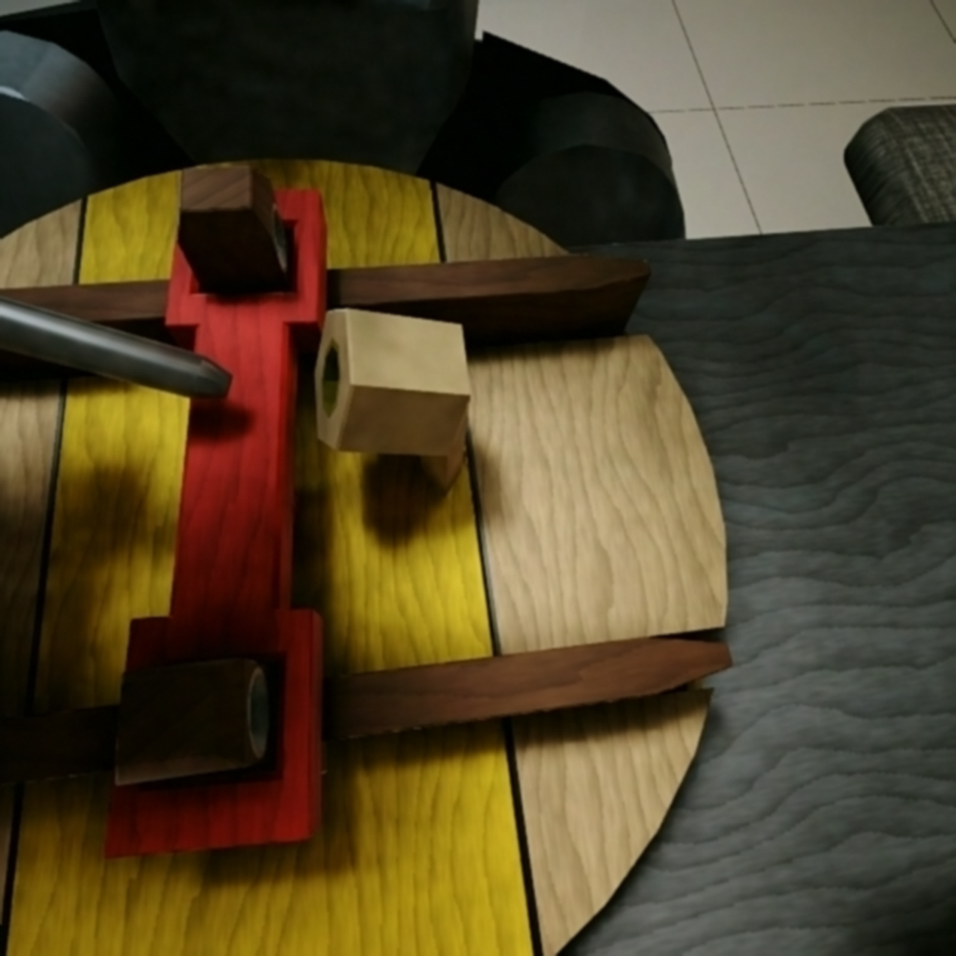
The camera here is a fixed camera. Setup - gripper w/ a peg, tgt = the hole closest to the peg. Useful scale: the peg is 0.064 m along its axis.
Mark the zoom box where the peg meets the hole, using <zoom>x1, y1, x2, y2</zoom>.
<zoom>30, 250, 410, 630</zoom>
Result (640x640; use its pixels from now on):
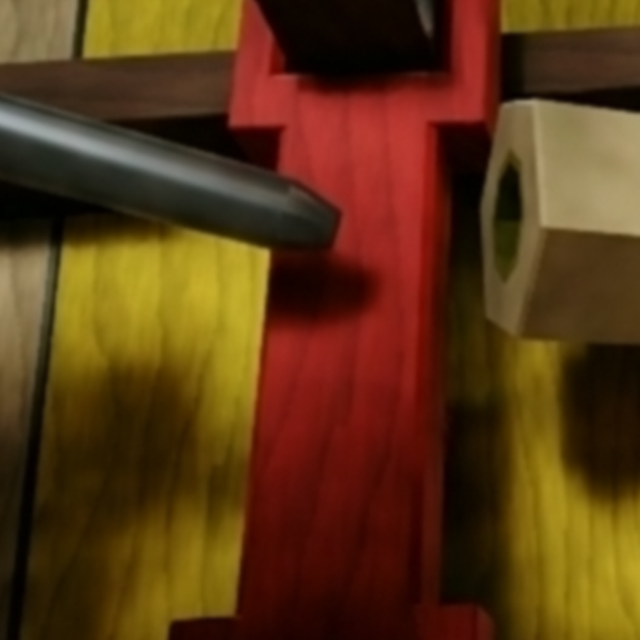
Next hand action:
Tilt the peg's tail end 11.6 degrees down in the image and 6.8 degrees closer to the camera, pivoting on its leading end. Shift the peg 2.8 mm up in the image. Then guide it straight in.
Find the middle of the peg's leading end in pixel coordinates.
(338, 229)
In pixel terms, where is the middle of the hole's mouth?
(507, 216)
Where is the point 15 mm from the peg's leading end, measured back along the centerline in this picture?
(173, 184)
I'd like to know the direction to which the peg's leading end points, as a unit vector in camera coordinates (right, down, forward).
[0.90, 0.24, 0.36]
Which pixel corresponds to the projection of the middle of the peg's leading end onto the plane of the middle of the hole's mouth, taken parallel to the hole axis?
(503, 243)
